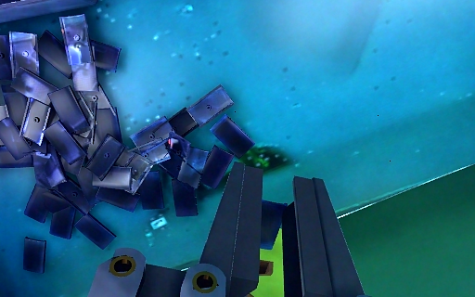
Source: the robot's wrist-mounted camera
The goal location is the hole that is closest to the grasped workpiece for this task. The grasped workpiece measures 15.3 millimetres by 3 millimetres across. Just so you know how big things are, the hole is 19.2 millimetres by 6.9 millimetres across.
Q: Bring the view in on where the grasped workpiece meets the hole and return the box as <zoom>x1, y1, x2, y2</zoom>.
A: <zoom>200, 177, 320, 297</zoom>
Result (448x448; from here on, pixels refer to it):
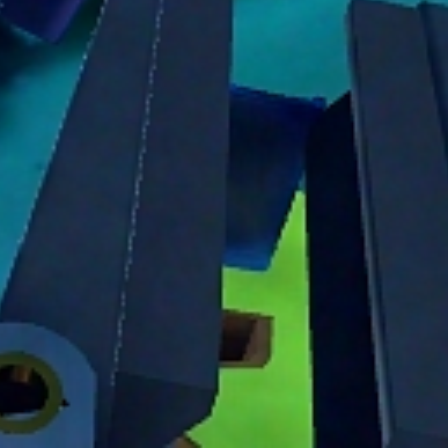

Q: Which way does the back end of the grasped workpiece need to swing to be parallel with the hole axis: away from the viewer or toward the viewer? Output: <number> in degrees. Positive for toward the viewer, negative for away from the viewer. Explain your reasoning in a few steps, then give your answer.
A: If it were straight, the grasped workpiece would be seen about 32° from end-on
It's seen about 45° from end-on
Its back end leans 45 - 32 = 13° away from the viewer, so its leading end points toward the viewer
=> 13

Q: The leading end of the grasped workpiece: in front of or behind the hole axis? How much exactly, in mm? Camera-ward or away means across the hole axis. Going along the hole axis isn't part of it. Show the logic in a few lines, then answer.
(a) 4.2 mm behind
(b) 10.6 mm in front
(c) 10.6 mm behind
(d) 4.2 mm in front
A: Leading end at (208, 258), hole at (183, 332)
Gap along the axis ≈ 11.9 mm
Pushed straight in, it lands at (194, 305)
Its miss has a component of 29.2 px away from the viewer
Scale that way ≈ 6.97 px/mm
Offset = 29.2 / 6.97 = 4.2 mm
=> a

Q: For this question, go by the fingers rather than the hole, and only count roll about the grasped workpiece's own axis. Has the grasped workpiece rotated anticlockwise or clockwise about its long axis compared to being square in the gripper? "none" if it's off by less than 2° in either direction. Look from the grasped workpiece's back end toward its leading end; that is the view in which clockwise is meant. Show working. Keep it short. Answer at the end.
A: Across its leading end, its midline runs from (149, 246) to (267, 270)
Square in the fingers, that would run from (149, 246) to (267, 270)
So it's rolled about 0°
=> none
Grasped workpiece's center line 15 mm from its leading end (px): (235, 171)
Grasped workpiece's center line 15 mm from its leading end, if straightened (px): (227, 191)
